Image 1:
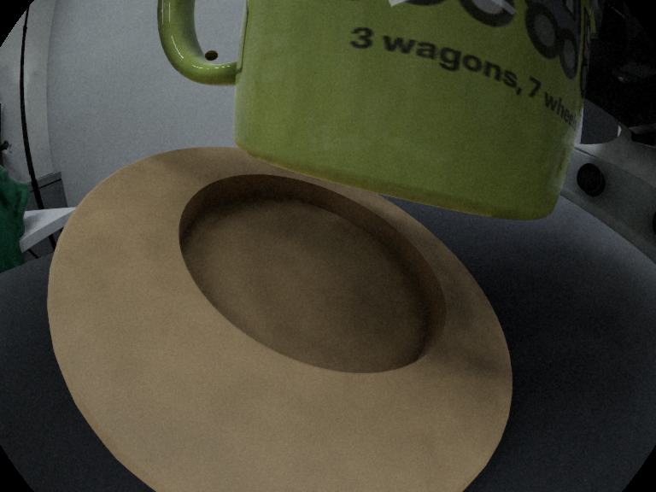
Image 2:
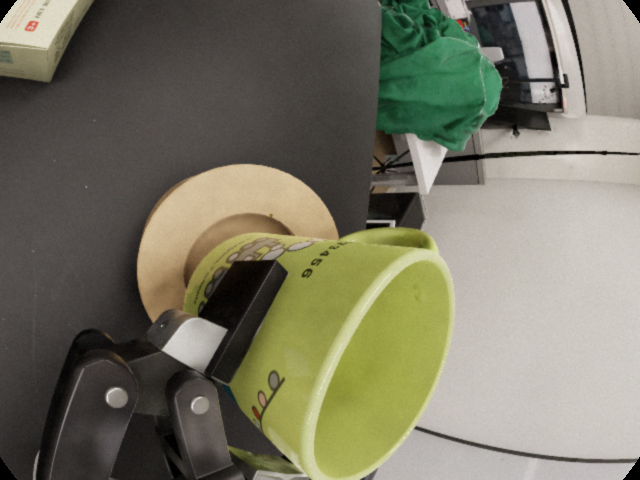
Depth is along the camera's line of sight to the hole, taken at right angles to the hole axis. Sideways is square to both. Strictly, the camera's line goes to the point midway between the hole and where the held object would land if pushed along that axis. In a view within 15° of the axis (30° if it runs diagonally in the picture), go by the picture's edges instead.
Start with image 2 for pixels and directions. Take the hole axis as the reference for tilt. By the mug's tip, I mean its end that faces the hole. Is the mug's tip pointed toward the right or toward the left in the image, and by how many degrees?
Toward the left, 16°
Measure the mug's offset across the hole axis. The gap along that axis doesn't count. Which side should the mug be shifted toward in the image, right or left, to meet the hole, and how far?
Right, 6.2 mm
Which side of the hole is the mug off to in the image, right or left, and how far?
Left, 6.2 mm
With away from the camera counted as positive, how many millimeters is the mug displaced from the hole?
3.0 mm
